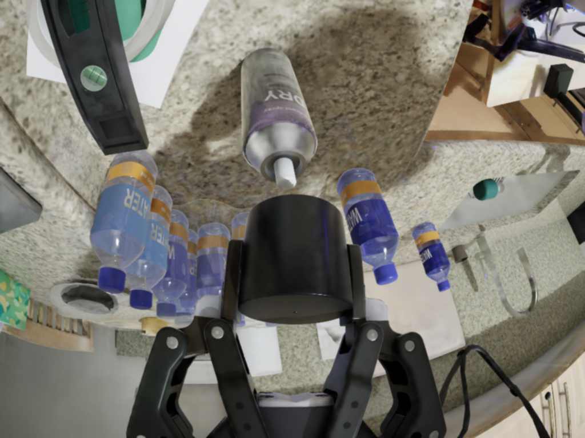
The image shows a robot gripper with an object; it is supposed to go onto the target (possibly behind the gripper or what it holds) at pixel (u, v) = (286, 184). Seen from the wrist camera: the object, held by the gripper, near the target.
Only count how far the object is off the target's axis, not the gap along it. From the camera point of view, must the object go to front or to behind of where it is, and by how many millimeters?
To behind, 2.5 mm
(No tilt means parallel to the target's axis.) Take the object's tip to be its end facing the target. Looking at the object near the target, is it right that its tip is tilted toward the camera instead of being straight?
No
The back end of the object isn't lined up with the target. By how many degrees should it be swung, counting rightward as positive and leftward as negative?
+8°
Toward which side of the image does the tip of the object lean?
Right
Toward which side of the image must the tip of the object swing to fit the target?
Left
